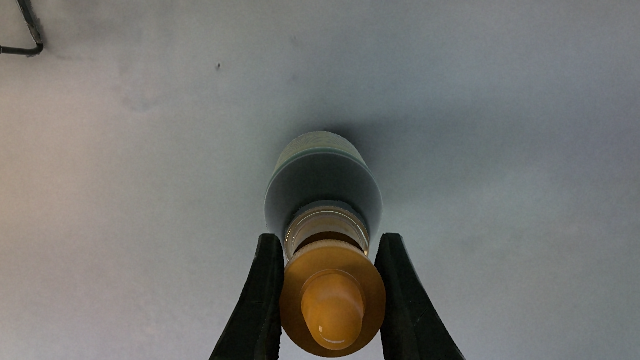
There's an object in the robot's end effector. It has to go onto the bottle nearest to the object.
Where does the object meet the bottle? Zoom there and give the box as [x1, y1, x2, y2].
[270, 150, 480, 360]
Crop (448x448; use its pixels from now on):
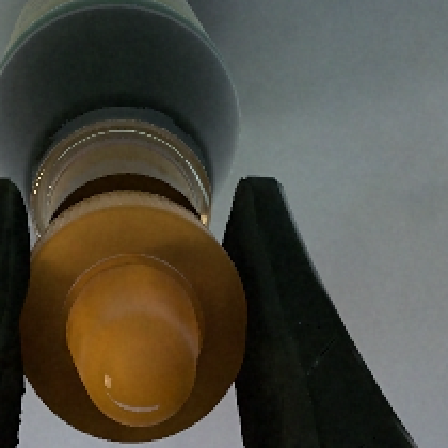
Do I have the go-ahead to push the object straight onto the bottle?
Not yet. Swing the object's back end 16 degrees away from the viewer, pivoting on its leading end. Move the object 3.2 mm toward the viewer. Then guide it straight on.
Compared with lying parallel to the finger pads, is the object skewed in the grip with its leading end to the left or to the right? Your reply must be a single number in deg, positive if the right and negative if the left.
1
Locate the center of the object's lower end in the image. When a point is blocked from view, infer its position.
(126, 297)
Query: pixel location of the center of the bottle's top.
(125, 251)
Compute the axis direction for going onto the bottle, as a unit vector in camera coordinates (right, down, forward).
[-0.02, -0.22, 0.98]
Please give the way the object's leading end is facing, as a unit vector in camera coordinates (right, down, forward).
[-0.01, 0.06, 1.00]
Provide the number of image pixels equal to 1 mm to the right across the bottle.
6.5
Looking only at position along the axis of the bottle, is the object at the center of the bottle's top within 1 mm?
No
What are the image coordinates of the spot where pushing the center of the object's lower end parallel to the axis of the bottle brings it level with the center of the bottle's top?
(124, 271)
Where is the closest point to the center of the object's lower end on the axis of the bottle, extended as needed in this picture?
(128, 277)
